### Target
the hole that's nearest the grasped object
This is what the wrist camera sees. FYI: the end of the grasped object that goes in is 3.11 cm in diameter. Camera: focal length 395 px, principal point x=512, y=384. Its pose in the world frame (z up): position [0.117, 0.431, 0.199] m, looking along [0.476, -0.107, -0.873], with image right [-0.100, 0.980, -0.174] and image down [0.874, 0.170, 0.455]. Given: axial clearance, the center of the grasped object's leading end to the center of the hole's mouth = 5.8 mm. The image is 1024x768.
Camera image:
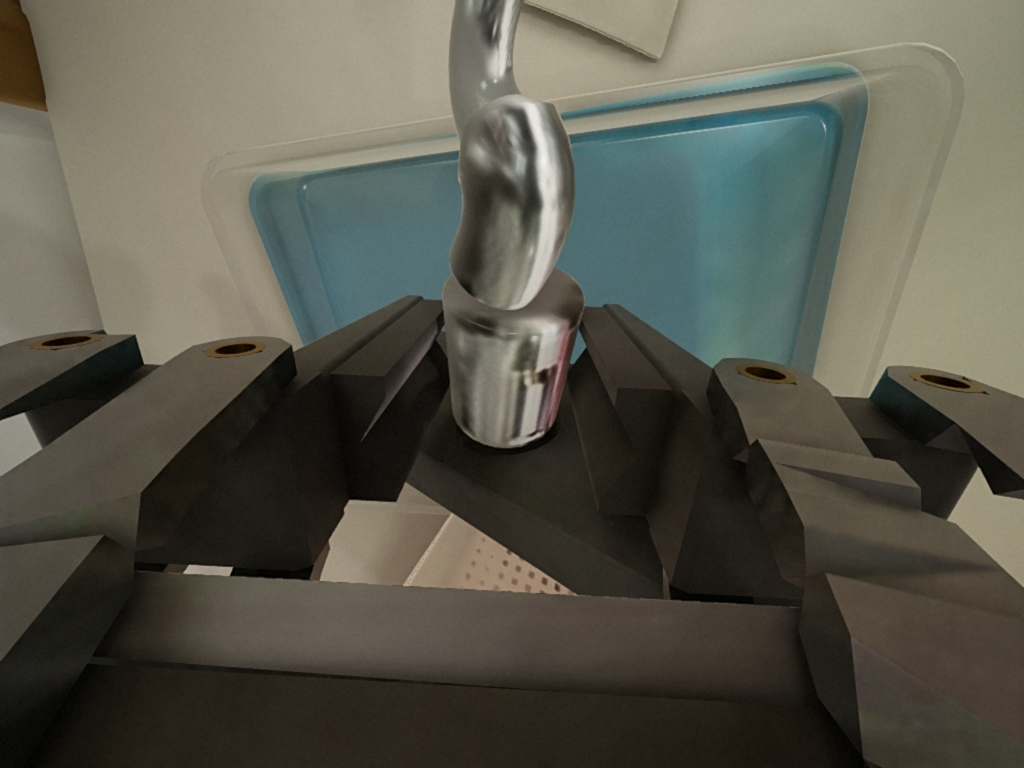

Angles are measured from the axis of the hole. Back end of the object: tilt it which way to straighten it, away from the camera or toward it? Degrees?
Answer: Away from the camera, 20°

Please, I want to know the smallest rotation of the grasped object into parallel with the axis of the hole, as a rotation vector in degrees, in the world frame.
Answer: [3, -17, 11]

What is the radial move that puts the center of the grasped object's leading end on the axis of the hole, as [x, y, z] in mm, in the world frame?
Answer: [-0.1, 0.3, 0.0]

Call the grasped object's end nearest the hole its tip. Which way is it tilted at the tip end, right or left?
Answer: left

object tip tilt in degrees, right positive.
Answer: -6

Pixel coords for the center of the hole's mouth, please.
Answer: x=507, y=422

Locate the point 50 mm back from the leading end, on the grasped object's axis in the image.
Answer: x=518, y=249

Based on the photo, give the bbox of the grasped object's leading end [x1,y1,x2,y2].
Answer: [451, 369, 556, 449]

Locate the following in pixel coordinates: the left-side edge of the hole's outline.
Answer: x=452, y=426

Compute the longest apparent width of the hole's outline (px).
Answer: 109 px

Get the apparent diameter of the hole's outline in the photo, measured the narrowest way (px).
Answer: 58 px

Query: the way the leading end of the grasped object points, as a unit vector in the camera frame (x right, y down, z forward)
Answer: [-0.07, 0.69, 0.72]

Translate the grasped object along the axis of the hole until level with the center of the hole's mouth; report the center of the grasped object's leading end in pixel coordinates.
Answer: x=505, y=422
